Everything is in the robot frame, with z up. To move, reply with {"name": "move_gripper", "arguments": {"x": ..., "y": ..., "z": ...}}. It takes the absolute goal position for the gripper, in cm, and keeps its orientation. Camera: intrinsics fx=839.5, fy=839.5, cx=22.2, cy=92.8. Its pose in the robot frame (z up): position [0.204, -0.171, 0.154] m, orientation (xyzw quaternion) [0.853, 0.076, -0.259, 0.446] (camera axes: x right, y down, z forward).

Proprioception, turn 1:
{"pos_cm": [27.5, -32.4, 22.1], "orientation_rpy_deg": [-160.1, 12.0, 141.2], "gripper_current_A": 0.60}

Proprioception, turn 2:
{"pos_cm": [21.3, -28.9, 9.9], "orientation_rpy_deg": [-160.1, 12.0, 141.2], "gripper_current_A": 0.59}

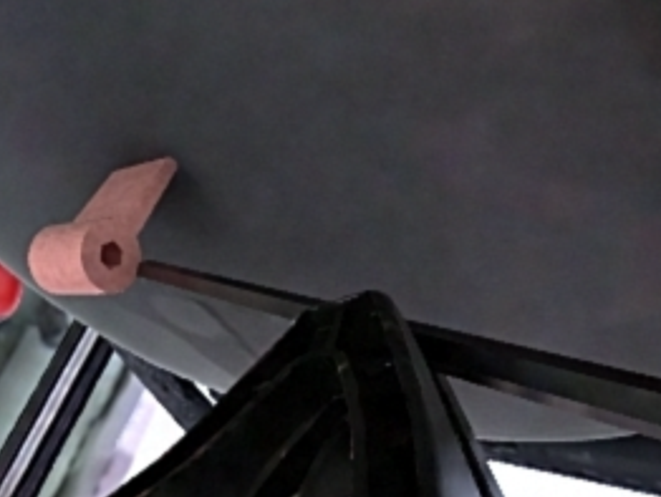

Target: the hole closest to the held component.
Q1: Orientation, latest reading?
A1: [-160.1, 12.0, 141.2]
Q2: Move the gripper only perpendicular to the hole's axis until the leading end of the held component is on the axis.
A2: {"name": "move_gripper", "arguments": {"x": 20.6, "y": -28.3, "z": 10.1}}
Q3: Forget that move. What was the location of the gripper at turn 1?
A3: [27.5, -32.4, 22.1]
